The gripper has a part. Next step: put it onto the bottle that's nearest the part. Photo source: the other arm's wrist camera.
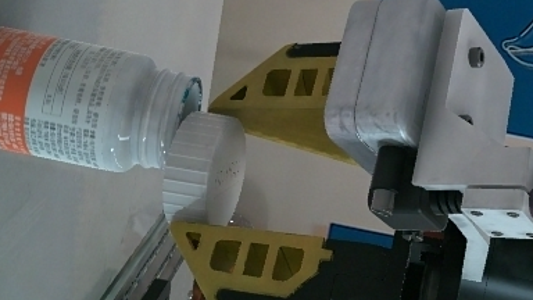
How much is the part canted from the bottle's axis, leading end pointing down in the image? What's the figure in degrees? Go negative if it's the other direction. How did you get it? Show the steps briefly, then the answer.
Leading end at (187, 169)
10 mm back along its center line: (213, 173)
If it were straight, that would be at (214, 175)
The difference has a component of 1.1 px up in the image
At about 2.86 px/mm, that's 1.1 / 2.86 = 0.4 mm
Its rear end leans asin(0.4 / 10) = 2° that way, so its leading end points down in the image
=> 2
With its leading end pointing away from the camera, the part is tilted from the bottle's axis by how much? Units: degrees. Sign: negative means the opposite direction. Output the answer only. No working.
9
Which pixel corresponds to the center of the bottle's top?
(189, 124)
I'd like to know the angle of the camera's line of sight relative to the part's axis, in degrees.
70°
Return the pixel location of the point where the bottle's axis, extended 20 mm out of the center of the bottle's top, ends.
(242, 135)
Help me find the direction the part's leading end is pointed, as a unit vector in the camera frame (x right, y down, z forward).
[-0.98, -0.14, 0.16]
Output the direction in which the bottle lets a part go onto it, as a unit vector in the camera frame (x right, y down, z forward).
[-0.98, -0.20, 0.00]
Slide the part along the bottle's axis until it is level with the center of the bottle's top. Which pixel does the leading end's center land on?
(175, 167)
